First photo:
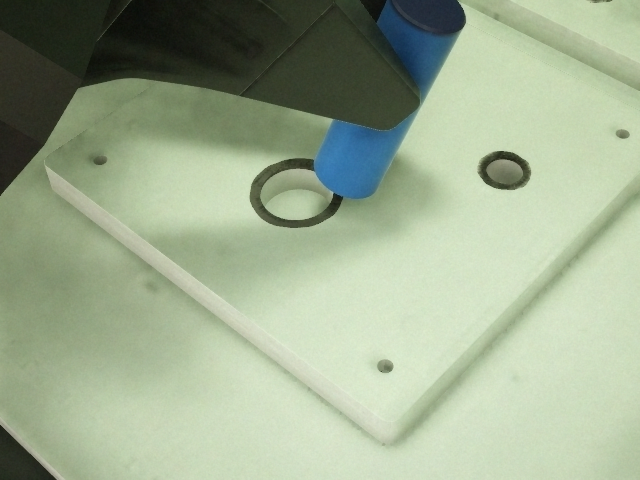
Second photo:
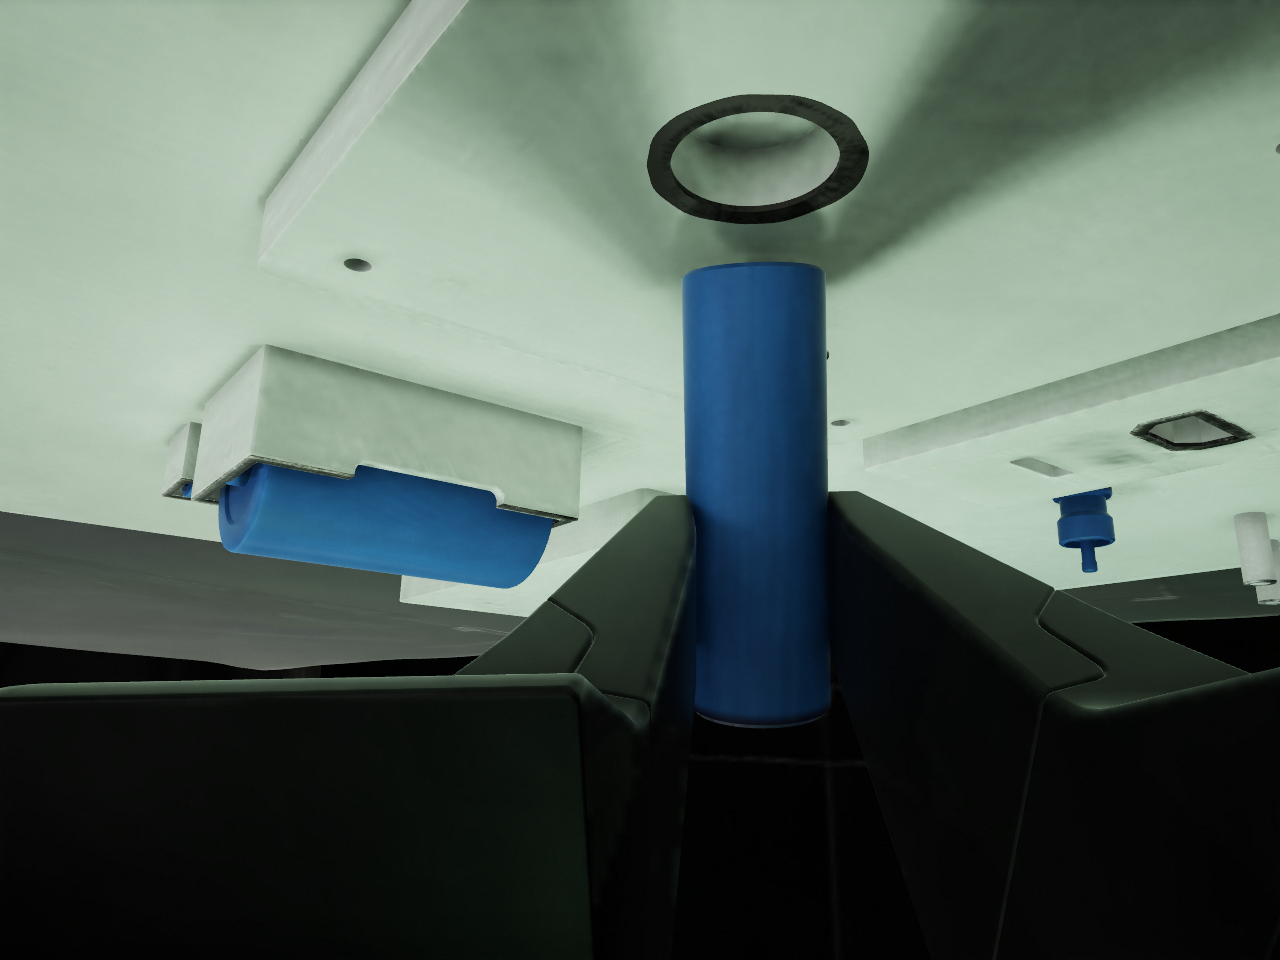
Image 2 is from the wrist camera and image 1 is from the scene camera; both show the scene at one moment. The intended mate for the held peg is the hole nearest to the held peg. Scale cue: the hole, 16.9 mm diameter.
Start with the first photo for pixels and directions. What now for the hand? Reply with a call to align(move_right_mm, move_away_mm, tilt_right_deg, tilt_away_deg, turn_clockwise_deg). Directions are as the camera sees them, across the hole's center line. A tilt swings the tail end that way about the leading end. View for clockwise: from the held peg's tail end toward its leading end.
align(-11.6, 0.1, -20, -1, 0)
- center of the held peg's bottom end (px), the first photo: [346, 174]
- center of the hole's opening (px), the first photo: [296, 192]
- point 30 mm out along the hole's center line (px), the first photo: [290, 96]
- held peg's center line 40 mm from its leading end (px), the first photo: [411, 41]
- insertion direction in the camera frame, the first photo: [0.02, 0.65, 0.76]
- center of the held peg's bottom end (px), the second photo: [752, 272]
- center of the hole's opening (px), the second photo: [754, 166]
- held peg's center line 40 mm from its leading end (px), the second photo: [758, 626]
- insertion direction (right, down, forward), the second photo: [0.02, -0.96, 0.28]
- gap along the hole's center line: 0.0058 m
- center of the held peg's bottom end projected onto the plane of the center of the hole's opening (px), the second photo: [752, 226]
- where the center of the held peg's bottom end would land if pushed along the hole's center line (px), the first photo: [346, 191]
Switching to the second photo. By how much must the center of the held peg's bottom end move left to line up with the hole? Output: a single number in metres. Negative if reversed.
-0.0003
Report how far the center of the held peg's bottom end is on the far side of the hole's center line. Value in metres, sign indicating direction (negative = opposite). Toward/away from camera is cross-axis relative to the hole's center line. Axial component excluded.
0.0116
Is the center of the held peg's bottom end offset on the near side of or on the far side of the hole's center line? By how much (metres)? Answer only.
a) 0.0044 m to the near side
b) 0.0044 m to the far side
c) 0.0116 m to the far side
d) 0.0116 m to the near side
c
